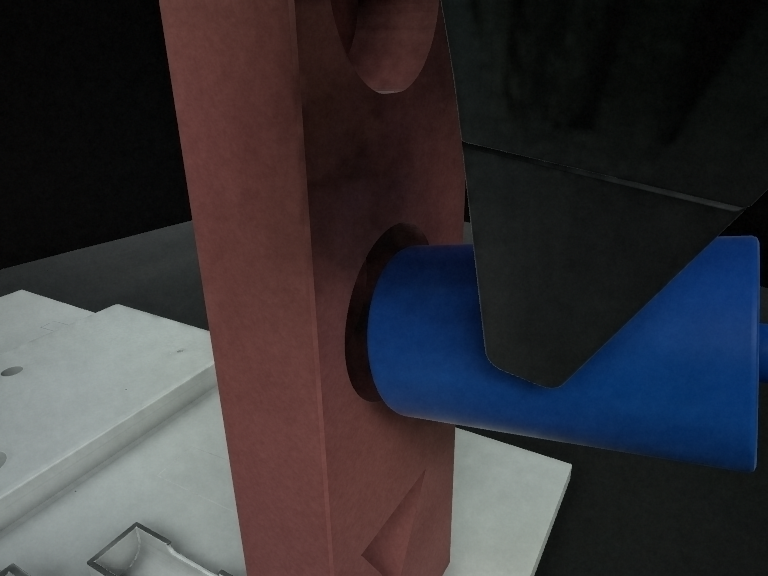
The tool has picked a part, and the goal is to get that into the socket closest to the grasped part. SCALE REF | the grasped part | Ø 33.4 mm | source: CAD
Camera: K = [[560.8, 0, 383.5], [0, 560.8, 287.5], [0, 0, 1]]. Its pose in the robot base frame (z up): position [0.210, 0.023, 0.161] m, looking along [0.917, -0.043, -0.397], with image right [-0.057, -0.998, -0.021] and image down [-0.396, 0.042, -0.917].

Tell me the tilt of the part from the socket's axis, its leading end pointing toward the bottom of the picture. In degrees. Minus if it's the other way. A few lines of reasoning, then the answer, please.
Leading end at [412, 330]
50 mm back along its center line: [697, 348]
If it were straight, that would be at [692, 399]
The difference has a component of 49.5 px toward the top of the picture
At about 6.46 px/mm, that's 49.5 / 6.46 = 7.7 mm
Its back end leans asin(7.7 / 50) = 9° that way, so its leading end points toward the bottom of the picture
Answer: 9
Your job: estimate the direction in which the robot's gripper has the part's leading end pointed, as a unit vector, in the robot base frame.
[0.56, 0.81, -0.19]
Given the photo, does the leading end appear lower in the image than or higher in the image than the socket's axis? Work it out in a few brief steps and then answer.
Leading end at [412, 330], socket at [394, 313]
Gap along the axis ≈ 4.1 mm
Pushed straight in, it lands at [394, 325]
Its miss has a component of 12.5 px toward the bottom of the picture
Scale that way ≈ 4.94 px/mm
Offset = 12.5 / 4.94 = 2.5 mm
Answer: lower
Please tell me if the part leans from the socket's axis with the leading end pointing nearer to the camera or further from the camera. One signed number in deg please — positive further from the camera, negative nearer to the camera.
6
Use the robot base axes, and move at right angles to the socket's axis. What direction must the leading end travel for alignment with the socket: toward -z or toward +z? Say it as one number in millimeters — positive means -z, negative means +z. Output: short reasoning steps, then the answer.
Move toward the bottom of the picture ≈ -2.5 mm, along [-0.42, 0.28, -0.87]
Move further from the camera ≈ -1.2 mm, along [0.72, -0.48, -0.50]
z: -2.5 × -0.87 + -1.2 × -0.5 = 2.8 mm
Answer: -2.8
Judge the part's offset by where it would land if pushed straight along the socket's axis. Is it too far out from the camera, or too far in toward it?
Too far out from the camera, 1.2 mm.
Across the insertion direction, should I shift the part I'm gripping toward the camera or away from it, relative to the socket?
I should shift it toward the camera.
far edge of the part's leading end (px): [449, 337]
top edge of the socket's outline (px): [415, 225]
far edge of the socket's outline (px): [429, 322]
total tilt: 11°
